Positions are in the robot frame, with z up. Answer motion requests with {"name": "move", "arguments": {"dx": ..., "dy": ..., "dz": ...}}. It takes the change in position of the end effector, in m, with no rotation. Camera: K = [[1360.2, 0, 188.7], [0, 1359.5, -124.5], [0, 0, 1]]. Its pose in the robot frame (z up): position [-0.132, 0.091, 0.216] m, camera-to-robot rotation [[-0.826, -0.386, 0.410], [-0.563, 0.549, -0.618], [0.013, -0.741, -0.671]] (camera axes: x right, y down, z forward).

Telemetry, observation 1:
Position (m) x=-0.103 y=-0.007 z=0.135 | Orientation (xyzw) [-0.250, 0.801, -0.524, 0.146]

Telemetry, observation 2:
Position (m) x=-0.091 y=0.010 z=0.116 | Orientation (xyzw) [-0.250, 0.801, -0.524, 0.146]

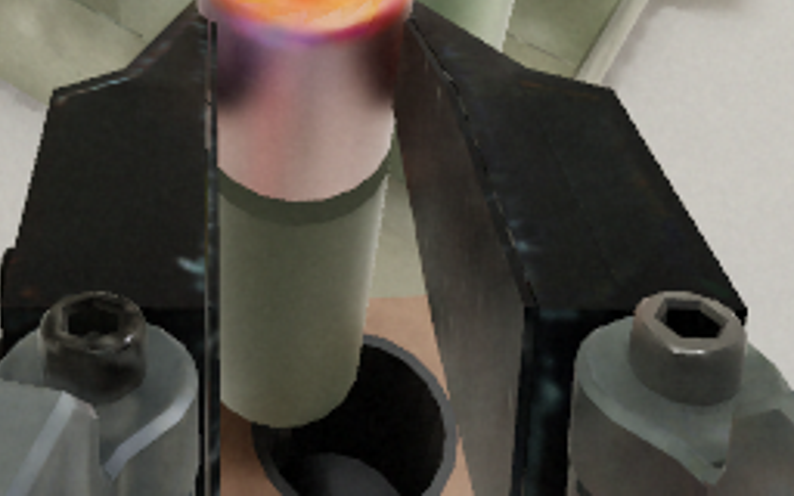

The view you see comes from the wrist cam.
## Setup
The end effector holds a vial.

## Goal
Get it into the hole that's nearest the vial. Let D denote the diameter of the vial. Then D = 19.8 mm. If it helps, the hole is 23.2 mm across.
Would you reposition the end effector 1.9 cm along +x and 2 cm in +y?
{"name": "move", "arguments": {"dx": 0.019, "dy": 0.020, "dz": 0.000}}
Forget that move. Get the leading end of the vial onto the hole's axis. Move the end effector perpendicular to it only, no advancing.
{"name": "move", "arguments": {"dx": -0.011, "dy": -0.002, "dz": 0.000}}
